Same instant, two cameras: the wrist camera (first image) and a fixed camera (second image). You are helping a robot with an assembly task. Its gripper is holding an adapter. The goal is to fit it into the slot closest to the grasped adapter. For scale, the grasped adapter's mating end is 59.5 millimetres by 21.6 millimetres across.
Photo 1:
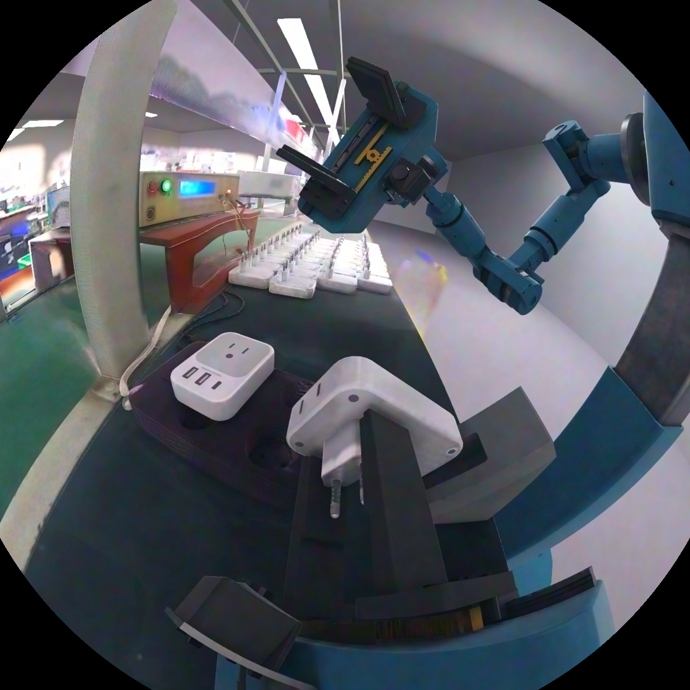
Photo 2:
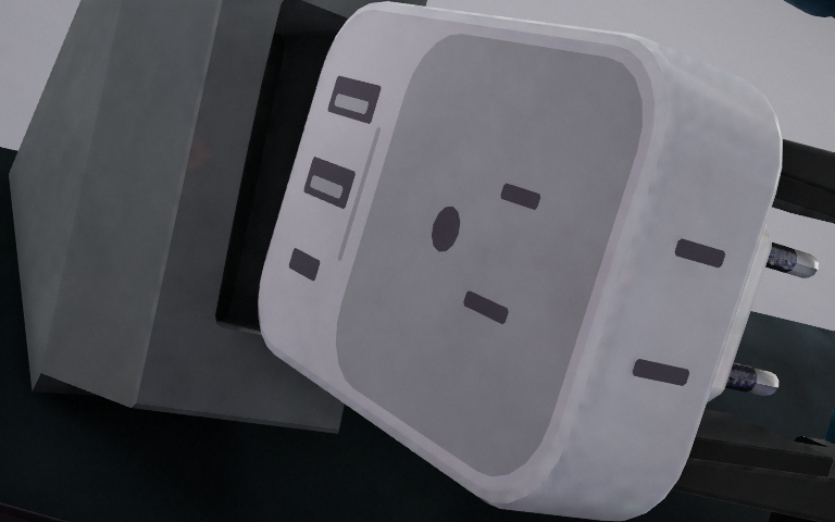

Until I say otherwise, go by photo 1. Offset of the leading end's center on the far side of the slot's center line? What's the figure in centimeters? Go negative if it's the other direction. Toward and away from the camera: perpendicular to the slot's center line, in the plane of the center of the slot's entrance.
0.2
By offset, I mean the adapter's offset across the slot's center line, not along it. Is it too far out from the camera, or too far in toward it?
Too far out from the camera, 2 mm.
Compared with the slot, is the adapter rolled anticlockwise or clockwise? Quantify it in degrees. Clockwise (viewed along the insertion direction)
0°
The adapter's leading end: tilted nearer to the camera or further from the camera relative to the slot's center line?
nearer
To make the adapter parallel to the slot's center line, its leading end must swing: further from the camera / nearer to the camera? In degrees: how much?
further, 11°
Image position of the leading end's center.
(428, 458)
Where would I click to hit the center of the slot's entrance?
(441, 466)
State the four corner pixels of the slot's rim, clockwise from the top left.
(400, 469), (476, 430), (488, 460), (406, 497)
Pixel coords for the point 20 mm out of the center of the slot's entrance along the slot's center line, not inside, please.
(427, 458)
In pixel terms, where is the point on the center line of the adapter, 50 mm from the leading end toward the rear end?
(367, 429)
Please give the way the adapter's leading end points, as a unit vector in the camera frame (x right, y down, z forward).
[0.79, 0.52, 0.33]
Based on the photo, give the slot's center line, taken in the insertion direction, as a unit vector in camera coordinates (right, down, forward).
[0.67, 0.56, 0.48]
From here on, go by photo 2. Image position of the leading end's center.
(341, 180)
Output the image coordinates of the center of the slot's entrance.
(297, 172)
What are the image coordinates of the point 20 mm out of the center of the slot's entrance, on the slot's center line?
(363, 176)
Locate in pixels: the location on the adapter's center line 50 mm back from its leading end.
(507, 245)
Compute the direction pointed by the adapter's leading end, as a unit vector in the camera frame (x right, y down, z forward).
[-0.51, -0.23, 0.83]
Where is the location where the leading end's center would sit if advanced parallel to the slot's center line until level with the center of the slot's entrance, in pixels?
(289, 176)
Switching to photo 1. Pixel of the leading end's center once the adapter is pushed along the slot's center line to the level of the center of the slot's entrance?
(439, 464)
